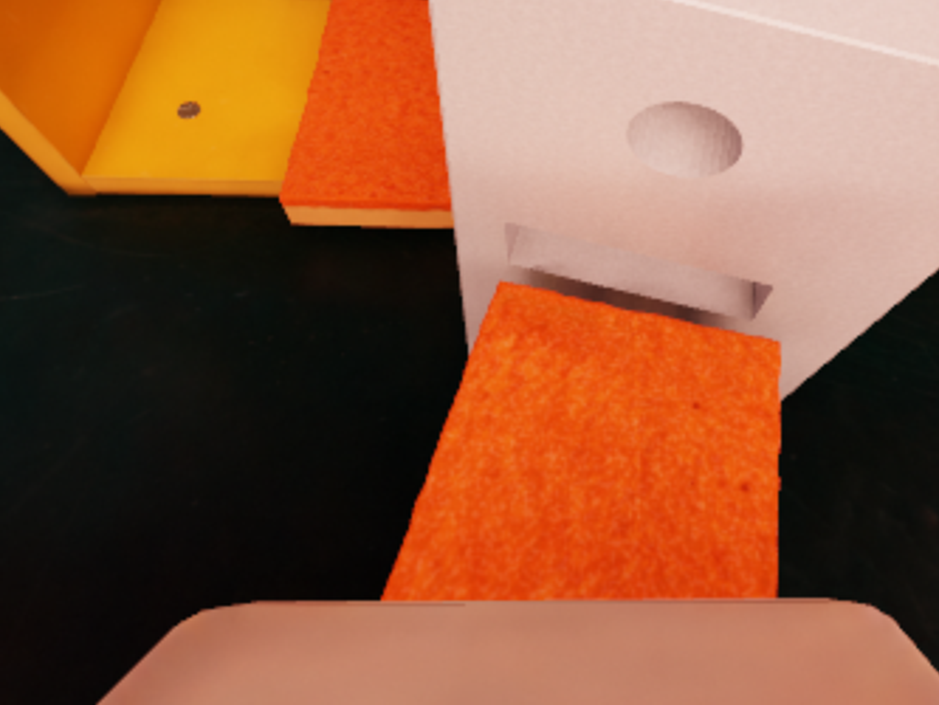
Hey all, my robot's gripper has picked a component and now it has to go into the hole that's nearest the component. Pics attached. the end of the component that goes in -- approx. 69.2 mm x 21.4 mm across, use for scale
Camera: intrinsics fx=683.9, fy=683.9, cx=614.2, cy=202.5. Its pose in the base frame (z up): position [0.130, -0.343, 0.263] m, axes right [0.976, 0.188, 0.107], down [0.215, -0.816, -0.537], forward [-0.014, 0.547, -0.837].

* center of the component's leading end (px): [636, 330]
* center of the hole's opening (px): [634, 274]
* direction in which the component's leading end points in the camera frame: [0.19, -0.71, 0.67]
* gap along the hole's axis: 15.9 mm
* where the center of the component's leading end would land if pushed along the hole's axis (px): [646, 273]
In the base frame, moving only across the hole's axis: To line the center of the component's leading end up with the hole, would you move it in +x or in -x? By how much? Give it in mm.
3.0 mm -x
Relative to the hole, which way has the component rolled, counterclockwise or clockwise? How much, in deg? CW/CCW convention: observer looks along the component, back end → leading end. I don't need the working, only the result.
3° counterclockwise
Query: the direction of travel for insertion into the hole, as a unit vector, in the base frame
[0.00, 1.00, 0.00]
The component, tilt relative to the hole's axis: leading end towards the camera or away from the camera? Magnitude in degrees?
9° away
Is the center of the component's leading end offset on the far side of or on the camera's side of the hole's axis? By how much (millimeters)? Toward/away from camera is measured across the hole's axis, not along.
1.5 mm to the camera's side
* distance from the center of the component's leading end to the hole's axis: 3.4 mm
